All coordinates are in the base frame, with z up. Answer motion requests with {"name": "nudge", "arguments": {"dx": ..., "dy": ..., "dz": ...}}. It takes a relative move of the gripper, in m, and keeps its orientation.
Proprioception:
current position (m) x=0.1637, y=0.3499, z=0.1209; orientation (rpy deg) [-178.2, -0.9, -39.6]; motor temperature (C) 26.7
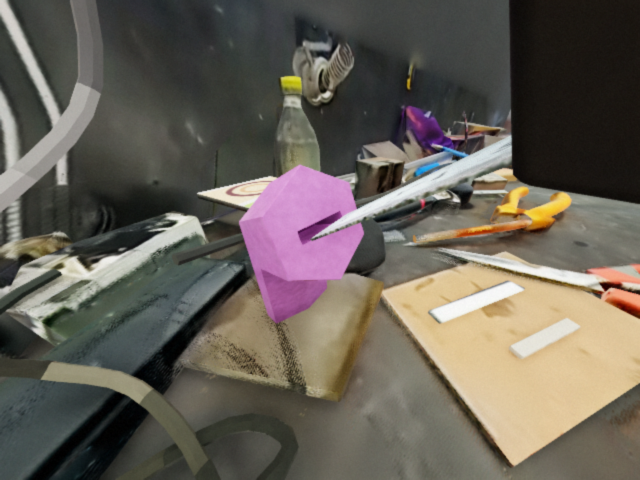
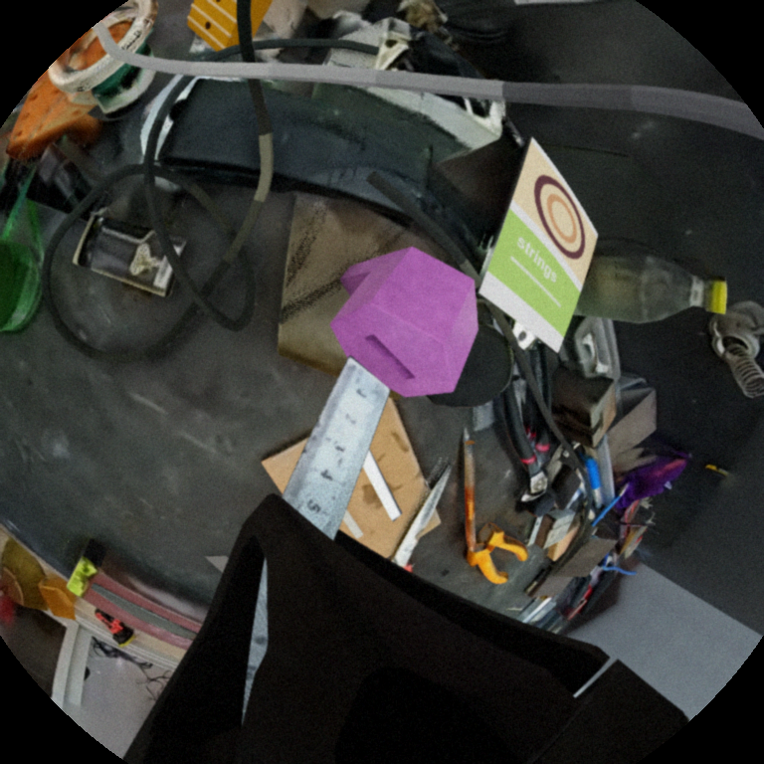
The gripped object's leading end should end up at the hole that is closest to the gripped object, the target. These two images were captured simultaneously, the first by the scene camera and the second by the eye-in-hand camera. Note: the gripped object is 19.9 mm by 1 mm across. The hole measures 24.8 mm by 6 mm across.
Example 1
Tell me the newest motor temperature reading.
26.7 C
